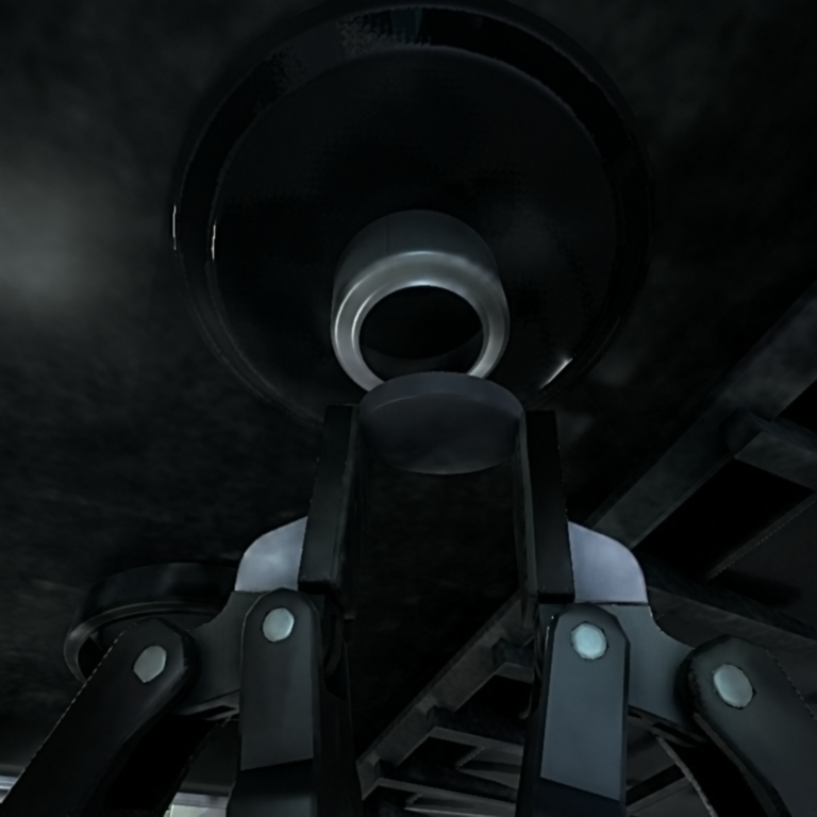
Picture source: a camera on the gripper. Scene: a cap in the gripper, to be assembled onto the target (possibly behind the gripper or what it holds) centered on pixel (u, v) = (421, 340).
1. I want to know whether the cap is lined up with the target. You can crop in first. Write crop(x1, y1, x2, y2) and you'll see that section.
crop(290, 150, 630, 490)
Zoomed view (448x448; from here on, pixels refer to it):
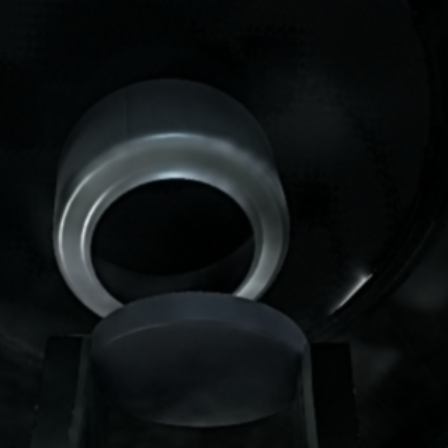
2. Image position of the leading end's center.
(197, 350)
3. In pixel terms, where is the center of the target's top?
(173, 251)
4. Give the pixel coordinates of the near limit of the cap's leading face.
(185, 288)
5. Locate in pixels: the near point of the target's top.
(163, 171)
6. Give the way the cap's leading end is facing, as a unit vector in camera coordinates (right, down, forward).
[0.05, -0.86, 0.52]
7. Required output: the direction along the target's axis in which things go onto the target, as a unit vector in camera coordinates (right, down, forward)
[-0.04, -0.63, 0.77]
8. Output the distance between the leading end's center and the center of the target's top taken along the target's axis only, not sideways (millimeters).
27.0
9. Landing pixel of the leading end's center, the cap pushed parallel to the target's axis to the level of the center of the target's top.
(185, 258)
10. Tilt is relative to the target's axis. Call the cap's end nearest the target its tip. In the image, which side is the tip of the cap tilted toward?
Right
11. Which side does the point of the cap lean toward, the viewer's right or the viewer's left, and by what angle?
The viewer's right, 7°
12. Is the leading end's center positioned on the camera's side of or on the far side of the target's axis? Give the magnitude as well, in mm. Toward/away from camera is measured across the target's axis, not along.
1.9 mm to the far side
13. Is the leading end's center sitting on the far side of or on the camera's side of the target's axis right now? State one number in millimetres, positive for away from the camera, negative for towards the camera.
1.9
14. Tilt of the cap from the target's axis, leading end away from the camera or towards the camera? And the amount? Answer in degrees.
19° towards
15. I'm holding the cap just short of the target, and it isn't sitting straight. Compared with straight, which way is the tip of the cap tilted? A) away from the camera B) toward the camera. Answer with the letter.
B
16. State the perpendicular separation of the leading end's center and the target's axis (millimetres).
2.8
